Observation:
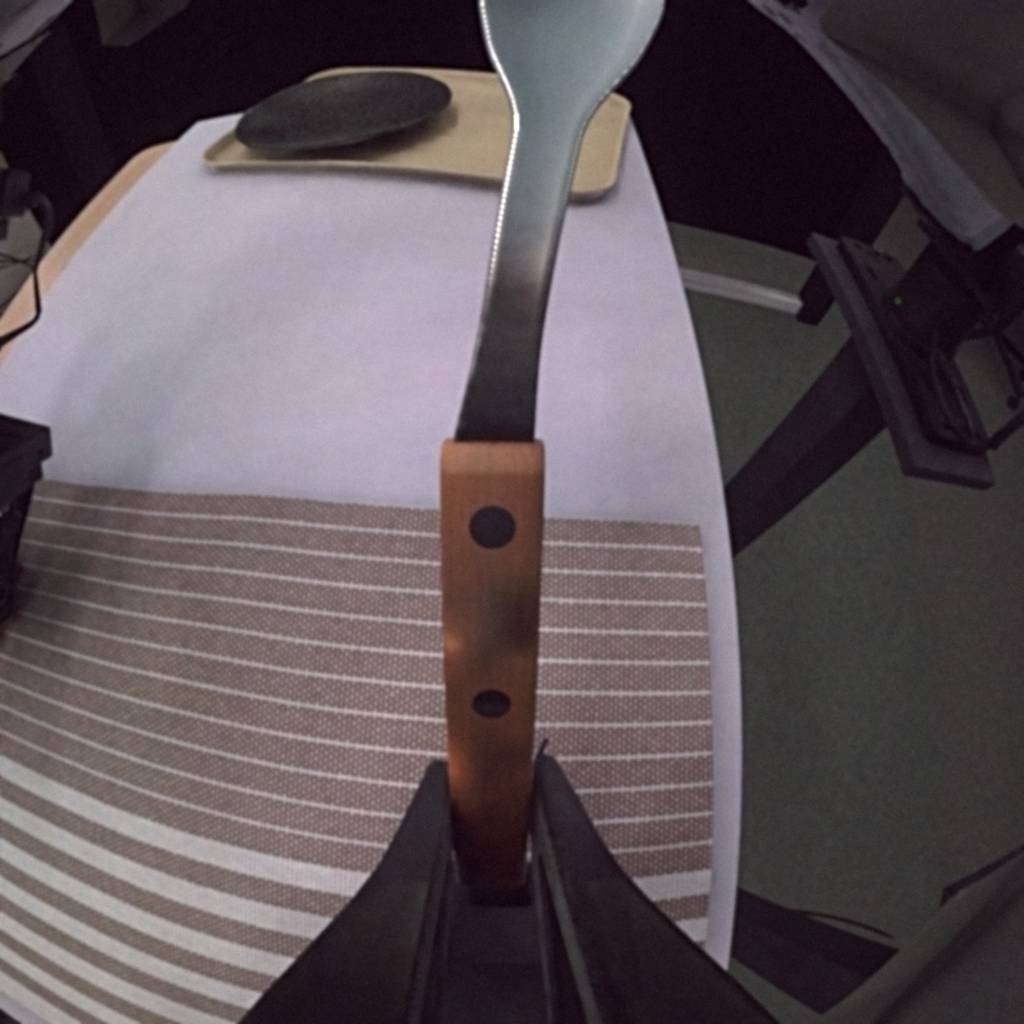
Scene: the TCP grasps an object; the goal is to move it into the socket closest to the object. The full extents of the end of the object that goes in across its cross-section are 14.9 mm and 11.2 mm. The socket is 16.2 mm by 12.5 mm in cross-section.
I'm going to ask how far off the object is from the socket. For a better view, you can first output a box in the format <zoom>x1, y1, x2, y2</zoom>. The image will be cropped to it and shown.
<zoom>300, 684, 640, 1024</zoom>
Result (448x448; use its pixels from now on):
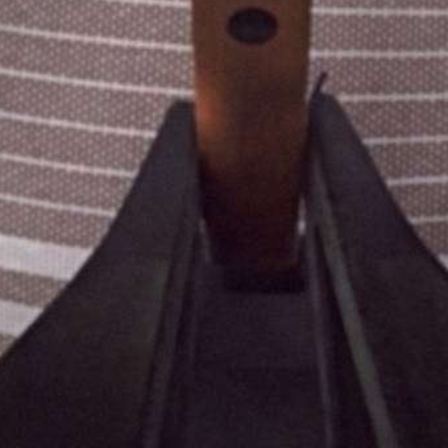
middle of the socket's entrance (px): [263, 270]
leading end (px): [251, 246]
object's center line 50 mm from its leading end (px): [256, 52]
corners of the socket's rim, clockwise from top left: [222, 246], [303, 248], [307, 294], [218, 292]
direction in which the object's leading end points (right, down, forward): [-0.04, 0.93, 0.36]
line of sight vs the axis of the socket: 40°
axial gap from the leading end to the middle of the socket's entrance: 15.2 mm
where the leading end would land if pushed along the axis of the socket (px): [250, 297]
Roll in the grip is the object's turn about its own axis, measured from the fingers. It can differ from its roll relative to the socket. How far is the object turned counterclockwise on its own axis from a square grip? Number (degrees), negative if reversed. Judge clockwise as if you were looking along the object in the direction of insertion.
-2
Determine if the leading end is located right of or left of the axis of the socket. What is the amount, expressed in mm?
left, 2.2 mm
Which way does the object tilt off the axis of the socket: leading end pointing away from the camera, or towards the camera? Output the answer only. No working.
away
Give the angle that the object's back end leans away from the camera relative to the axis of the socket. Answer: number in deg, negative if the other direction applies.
-13
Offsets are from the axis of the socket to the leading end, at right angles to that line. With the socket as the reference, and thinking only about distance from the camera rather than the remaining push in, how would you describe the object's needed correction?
Further from the camera
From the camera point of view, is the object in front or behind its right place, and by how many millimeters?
In front, 7.2 mm
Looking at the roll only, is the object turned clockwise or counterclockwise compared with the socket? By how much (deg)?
0°
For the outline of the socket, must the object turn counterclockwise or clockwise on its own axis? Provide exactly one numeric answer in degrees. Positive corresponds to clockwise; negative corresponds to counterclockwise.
0
